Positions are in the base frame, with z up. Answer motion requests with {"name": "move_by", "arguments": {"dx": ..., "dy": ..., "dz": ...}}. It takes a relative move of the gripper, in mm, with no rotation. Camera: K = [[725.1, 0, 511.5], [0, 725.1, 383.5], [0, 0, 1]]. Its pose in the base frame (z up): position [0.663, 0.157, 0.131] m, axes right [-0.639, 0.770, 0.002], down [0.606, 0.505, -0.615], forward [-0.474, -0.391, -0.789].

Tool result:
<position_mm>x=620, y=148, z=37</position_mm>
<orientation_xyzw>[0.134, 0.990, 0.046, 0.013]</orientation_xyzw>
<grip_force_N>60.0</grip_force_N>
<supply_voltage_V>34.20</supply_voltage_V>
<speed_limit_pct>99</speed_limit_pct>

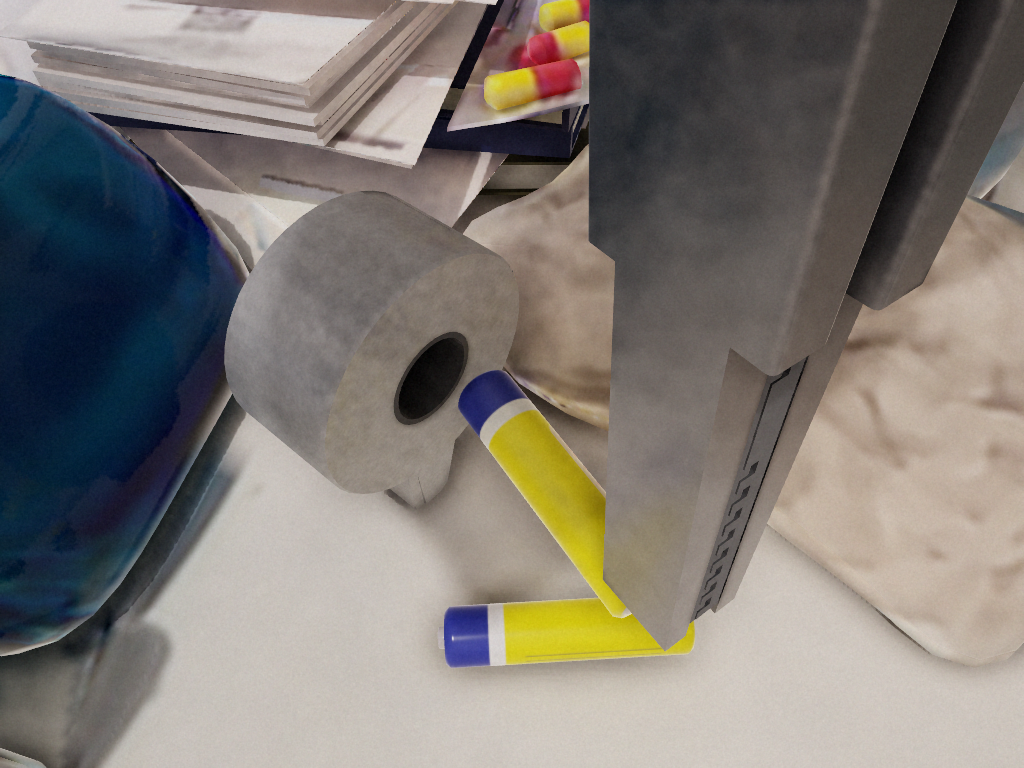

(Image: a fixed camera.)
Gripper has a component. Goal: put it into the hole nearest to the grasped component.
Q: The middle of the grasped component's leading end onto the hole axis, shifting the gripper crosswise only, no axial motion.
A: {"name": "move_by", "arguments": {"dx": 4, "dy": 0, "dz": 0}}

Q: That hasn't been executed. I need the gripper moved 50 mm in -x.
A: {"name": "move_by", "arguments": {"dx": -50, "dy": 0, "dz": 0}}

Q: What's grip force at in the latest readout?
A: 60.0 N
